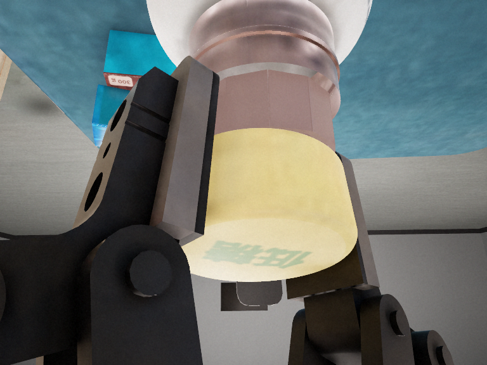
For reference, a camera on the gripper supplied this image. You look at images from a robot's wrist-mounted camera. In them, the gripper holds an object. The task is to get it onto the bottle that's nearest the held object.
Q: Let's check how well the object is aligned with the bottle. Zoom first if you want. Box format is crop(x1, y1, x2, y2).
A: crop(120, 20, 410, 310)
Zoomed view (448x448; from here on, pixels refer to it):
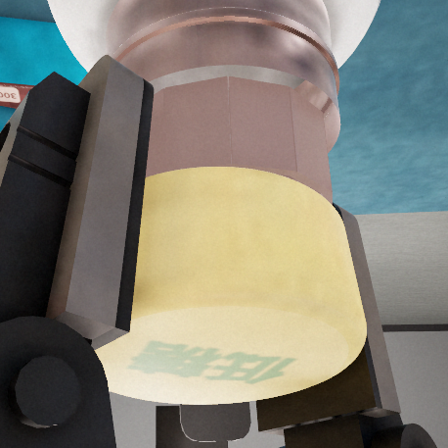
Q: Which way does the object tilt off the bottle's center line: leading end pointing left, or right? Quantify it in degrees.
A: Left, 1 deg
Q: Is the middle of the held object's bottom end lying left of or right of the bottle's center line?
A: Left
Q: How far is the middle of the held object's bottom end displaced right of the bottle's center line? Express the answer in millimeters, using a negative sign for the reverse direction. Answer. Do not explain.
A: -2.5
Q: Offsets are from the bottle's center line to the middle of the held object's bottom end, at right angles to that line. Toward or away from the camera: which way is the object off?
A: Toward the camera
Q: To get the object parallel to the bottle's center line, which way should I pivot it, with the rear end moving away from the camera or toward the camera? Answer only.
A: Away
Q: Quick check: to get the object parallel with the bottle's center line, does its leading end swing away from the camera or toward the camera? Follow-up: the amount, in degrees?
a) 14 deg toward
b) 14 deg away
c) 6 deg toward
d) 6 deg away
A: a
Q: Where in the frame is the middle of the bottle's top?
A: [222, 216]
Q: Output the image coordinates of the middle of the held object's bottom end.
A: [208, 257]
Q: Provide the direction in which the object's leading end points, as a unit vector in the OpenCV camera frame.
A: [-0.02, -0.84, 0.55]
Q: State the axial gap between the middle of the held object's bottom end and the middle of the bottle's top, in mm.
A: 7.4 mm
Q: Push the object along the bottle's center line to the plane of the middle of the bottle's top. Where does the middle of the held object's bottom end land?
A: [206, 212]
